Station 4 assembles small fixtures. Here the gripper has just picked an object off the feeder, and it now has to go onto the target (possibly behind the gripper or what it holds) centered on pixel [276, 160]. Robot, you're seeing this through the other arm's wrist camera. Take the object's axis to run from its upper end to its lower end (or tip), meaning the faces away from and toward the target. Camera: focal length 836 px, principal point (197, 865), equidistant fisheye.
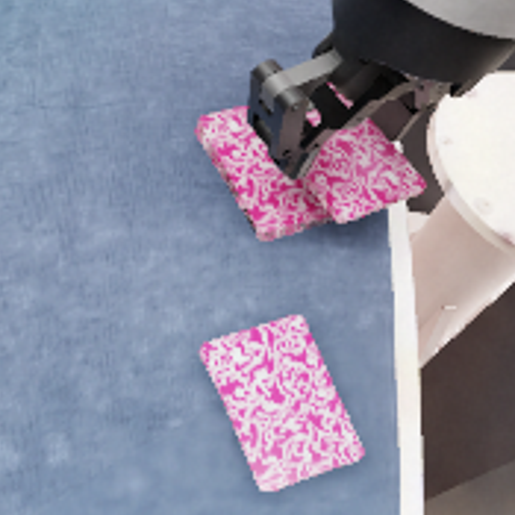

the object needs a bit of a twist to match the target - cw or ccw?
cw
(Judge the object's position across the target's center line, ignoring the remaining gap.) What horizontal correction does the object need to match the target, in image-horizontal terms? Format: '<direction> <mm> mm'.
left 27 mm
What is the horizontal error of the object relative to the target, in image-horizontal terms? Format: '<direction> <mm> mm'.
right 27 mm
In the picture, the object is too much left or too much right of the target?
Too much right
